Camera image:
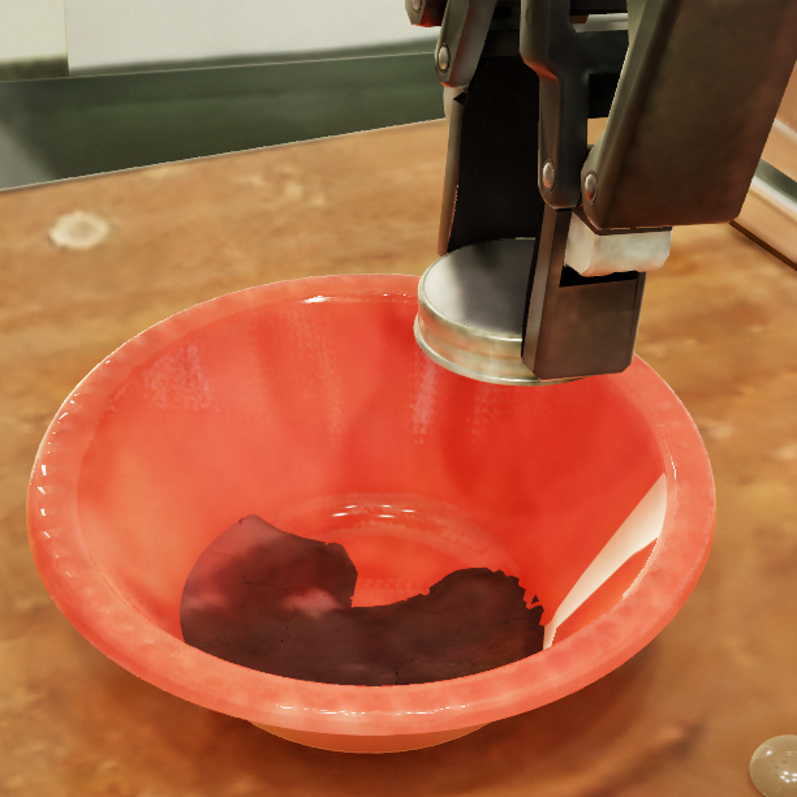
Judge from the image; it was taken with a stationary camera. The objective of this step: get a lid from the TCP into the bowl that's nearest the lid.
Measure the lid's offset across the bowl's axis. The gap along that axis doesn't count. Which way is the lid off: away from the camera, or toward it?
toward
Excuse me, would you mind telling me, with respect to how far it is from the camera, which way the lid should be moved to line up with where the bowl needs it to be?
Farther from the camera
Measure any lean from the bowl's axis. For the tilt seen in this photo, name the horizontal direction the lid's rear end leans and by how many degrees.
Left, 2°
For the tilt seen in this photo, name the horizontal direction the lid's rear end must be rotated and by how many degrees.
Right, 2°
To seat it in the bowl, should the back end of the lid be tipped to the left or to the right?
right
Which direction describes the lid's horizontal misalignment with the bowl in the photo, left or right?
Right
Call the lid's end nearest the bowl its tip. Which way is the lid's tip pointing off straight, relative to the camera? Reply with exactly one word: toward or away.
toward
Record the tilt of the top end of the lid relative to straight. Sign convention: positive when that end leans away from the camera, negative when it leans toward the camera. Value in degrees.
9°
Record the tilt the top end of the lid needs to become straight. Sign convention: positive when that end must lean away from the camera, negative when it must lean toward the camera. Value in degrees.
-9°
